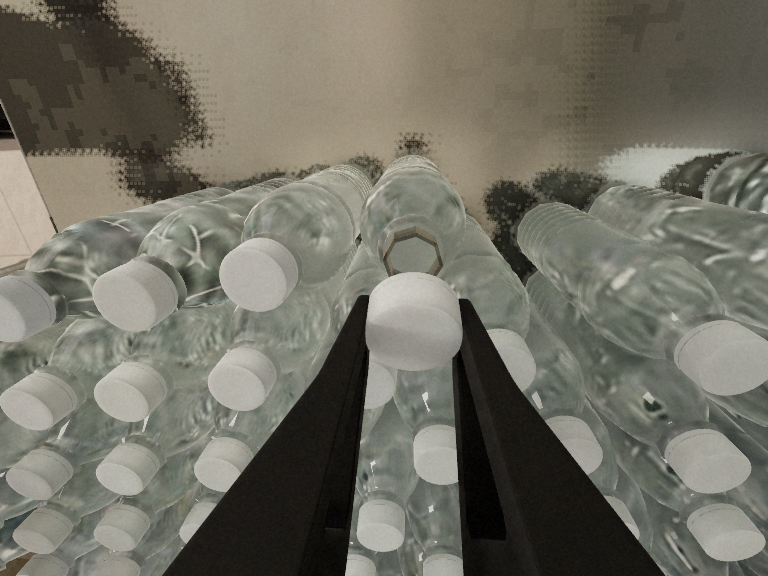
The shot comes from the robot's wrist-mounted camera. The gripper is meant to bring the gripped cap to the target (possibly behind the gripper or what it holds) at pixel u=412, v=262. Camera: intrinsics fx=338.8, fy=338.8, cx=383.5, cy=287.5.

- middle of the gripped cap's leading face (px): (412,307)
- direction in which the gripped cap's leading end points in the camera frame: [0.06, -0.62, 0.78]
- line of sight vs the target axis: 20°
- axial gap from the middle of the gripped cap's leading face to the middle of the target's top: 27.1 mm
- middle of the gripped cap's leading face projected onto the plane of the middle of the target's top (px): (412,275)

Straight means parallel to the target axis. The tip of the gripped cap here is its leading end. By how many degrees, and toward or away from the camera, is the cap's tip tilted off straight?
14 degrees, toward the camera.

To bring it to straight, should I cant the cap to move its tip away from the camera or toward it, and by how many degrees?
Tip away from the camera, 14°

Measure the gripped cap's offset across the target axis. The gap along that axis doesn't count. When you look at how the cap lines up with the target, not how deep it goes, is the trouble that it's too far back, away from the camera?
Yes
